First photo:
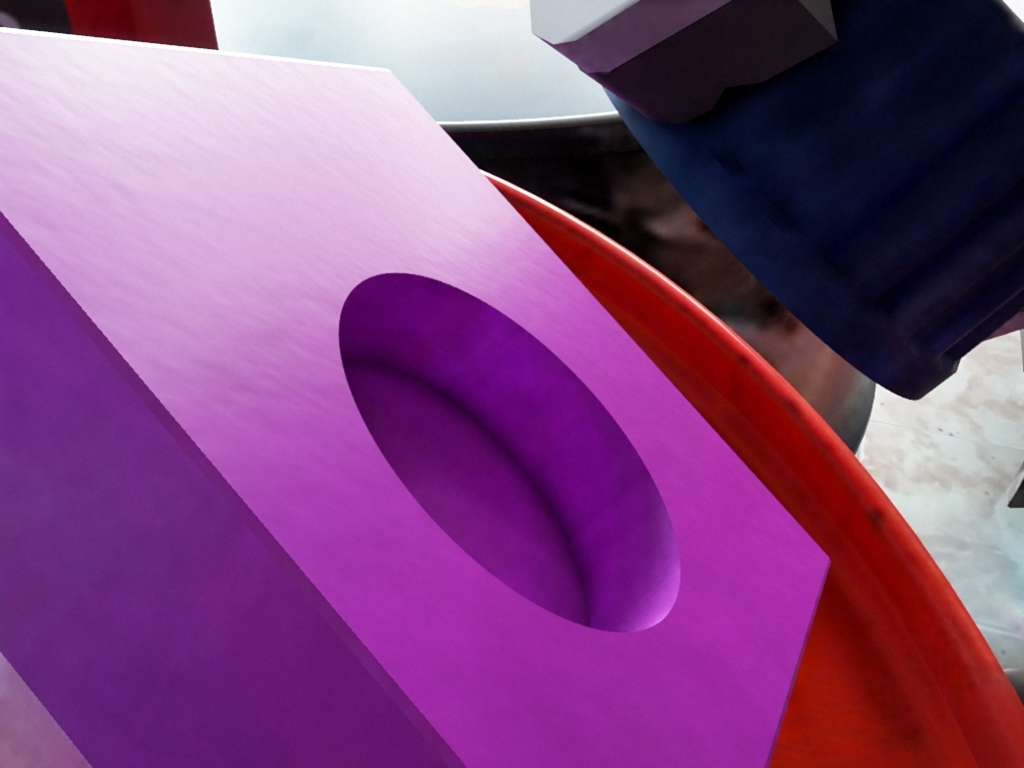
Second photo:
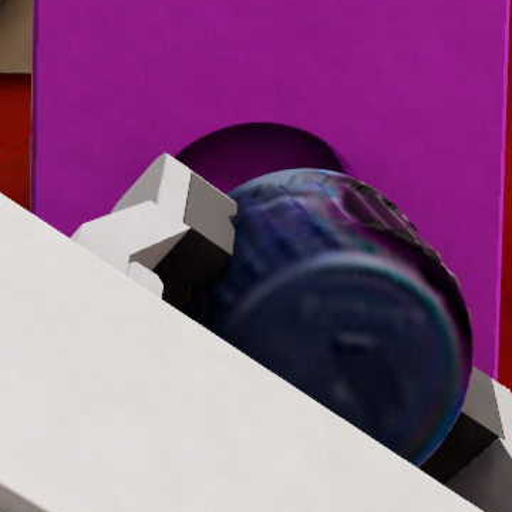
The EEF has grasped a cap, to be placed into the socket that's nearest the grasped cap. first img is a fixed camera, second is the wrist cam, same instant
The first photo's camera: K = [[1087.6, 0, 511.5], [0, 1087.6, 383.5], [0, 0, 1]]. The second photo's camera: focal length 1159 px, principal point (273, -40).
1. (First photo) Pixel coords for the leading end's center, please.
(760, 211)
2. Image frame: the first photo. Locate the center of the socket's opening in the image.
(521, 438)
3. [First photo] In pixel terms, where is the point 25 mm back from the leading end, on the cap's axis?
(967, 24)
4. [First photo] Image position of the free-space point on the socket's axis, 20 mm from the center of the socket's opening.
(644, 324)
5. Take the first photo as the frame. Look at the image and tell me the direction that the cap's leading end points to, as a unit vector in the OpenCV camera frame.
[-0.66, 0.62, 0.41]
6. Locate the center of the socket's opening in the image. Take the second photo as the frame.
(255, 245)
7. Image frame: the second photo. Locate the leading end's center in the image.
(298, 305)
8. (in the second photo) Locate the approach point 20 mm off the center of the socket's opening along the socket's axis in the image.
(276, 276)
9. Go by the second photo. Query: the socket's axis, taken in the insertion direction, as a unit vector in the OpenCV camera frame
[-0.21, -0.05, 0.98]
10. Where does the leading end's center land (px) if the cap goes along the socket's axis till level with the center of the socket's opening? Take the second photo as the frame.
(257, 243)
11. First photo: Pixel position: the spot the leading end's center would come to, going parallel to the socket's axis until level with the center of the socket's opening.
(520, 435)
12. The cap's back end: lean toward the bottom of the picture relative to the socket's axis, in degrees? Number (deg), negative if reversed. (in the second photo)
+1
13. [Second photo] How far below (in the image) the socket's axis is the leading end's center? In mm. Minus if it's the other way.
0
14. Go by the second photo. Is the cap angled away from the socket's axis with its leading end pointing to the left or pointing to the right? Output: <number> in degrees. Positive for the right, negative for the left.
0
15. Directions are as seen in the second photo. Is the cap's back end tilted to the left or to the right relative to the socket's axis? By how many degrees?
0°
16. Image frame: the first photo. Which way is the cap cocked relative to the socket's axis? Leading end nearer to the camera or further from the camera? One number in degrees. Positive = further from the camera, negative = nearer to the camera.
0
